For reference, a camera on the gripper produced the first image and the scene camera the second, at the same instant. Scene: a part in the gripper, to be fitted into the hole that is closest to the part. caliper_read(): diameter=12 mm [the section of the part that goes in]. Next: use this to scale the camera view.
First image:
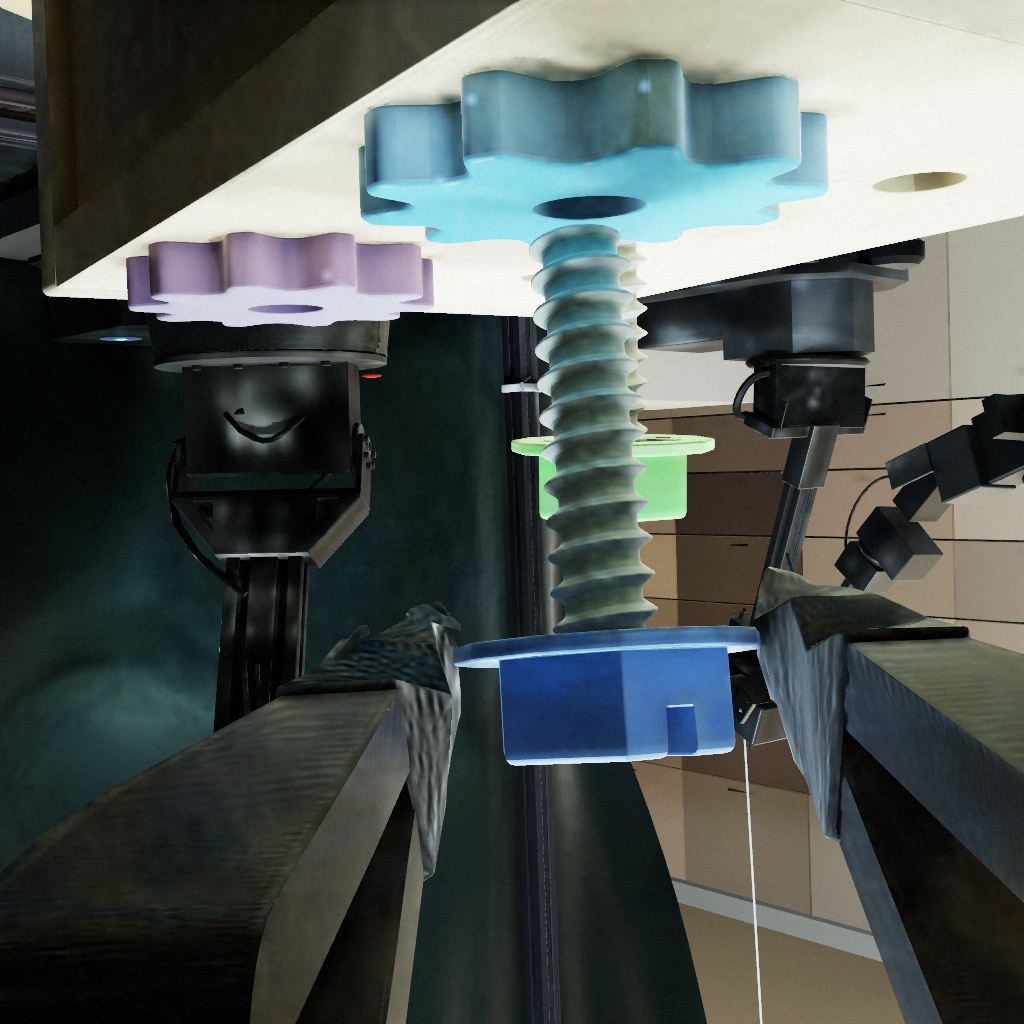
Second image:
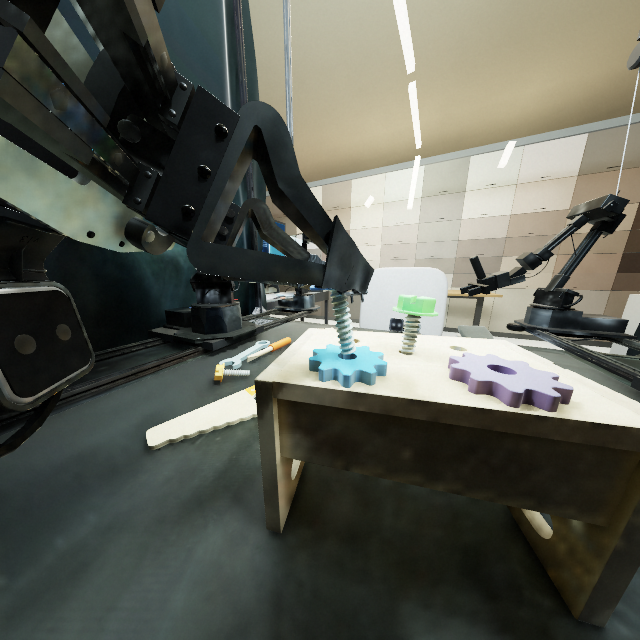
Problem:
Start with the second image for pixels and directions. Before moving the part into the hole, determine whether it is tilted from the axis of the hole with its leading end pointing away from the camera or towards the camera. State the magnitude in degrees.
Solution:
4 deg away
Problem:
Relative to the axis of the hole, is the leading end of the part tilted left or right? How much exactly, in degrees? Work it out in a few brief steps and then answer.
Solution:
Leading end at (348, 352)
30 mm back along its center line: (341, 310)
If it were straight, that would be at (350, 309)
The difference has a component of 8.6 px left
At about 1.55 px/mm, that's 8.6 / 1.55 = 5.5 mm
Its rear end leans asin(5.5 / 30) = 11° that way, so its leading end points right
Answer: 11 deg right
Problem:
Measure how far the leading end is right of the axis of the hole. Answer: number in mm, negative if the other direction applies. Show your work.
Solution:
Leading end at (348, 352), hole at (347, 355)
Gap along the axis ≈ 3.3 mm
Pushed straight in, it lands at (348, 356)
Its miss has a component of 1.1 px right
Scale that way ≈ 1.45 px/mm
Offset = 1.1 / 1.45 = 0.8 mm
Answer: 0.8
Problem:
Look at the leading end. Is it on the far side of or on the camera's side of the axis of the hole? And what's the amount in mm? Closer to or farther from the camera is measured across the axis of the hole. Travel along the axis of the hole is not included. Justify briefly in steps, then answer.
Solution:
The second image: leading end at (348, 352), hole at (347, 355)
The first image: leading end at (574, 237), hole at (589, 208)
Let g be the gap along the axis, d the offset away from the second image's camera, and s the offset to the right in the second image
s ≈ 0.7 mm
In the second image it looks 2.4 mm out along the axis: 0.92 g + 0.39 d = 2.4
In the first image it looks -1.8 mm across the axis (right is positive): 0.85 d - 0.53 s = -1.8
Solving: g = 3.3 mm, d = -1.7 mm
Answer: 1.7 mm to the camera's side
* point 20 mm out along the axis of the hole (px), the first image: (594, 380)
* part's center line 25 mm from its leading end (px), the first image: (588, 446)
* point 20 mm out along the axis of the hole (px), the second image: (348, 328)
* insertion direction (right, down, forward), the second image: [0.00, 0.98, 0.22]
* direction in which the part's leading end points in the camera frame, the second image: [0.19, 0.95, 0.26]
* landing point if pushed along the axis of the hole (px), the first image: (573, 208)
